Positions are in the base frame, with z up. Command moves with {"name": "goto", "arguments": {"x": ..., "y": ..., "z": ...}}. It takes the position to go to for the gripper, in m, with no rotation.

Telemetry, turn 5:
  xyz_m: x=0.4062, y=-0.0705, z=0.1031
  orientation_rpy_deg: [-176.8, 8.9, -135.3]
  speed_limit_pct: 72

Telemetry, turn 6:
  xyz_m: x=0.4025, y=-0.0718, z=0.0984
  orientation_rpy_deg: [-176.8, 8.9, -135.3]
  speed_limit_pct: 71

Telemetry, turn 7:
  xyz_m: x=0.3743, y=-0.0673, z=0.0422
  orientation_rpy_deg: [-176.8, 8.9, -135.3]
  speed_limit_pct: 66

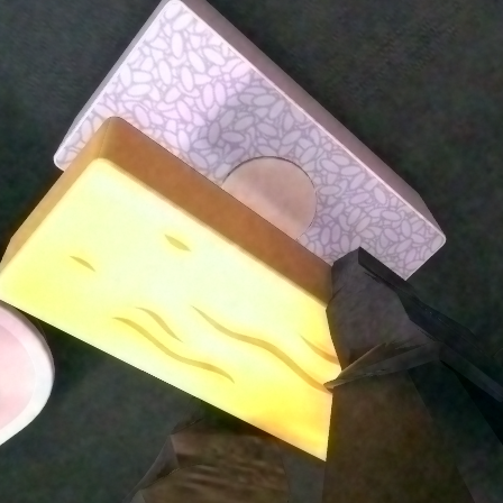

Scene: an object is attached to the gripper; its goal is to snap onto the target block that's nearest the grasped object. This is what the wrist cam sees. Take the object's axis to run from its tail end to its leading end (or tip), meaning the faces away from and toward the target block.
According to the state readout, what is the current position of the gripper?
x=0.3743, y=-0.0673, z=0.0422
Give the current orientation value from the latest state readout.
[-176.8, 8.9, -135.3]
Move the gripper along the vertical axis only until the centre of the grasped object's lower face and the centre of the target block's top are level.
{"name": "goto", "arguments": {"x": 0.3743, "y": -0.0673, "z": 0.0103}}
